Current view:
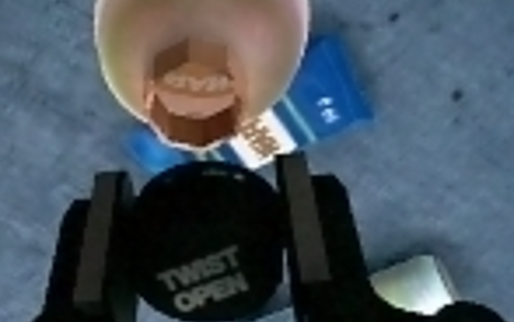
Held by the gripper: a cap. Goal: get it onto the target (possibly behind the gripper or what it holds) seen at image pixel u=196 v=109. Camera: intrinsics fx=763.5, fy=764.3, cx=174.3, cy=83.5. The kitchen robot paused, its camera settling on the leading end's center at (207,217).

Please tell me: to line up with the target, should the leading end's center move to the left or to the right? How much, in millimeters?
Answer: 2.6 mm left
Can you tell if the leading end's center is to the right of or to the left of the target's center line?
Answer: Right
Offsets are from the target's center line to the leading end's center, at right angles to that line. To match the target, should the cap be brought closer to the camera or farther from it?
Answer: Closer
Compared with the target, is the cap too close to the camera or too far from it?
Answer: Too far
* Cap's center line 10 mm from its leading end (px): (208,251)
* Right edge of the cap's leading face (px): (283,217)
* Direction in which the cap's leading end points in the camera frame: [0.03, -0.56, 0.82]
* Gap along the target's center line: 35.1 mm
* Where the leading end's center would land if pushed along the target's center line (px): (206,128)
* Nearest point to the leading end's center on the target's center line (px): (195,196)
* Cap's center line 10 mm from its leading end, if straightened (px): (208,249)
